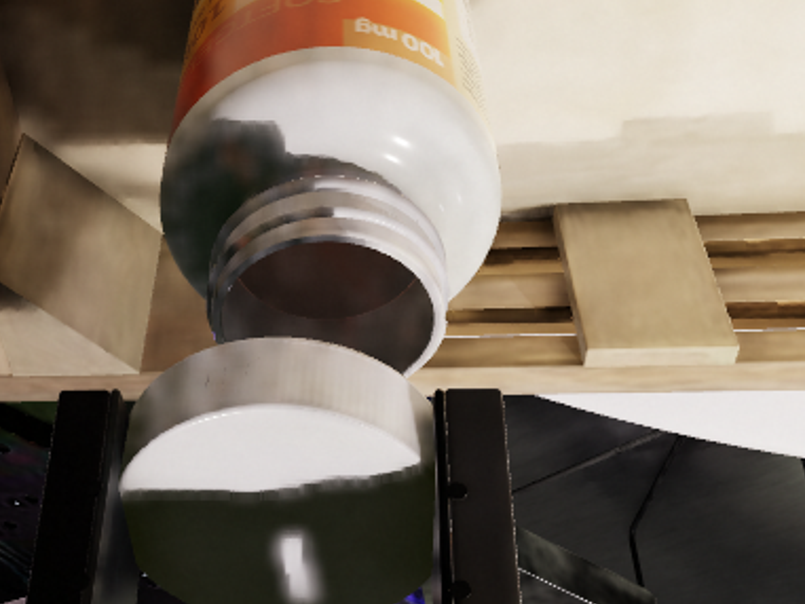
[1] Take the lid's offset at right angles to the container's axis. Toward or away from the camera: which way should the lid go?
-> Away from the camera

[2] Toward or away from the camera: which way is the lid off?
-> Toward the camera

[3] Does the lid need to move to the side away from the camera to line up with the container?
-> Yes

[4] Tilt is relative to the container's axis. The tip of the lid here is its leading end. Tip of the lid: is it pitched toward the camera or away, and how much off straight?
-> Away, 4°

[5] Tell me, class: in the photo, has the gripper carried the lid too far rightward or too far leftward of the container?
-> It has carried it too far leftward.

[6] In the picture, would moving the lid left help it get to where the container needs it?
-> No

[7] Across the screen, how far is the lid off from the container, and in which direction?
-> 5 mm to the left
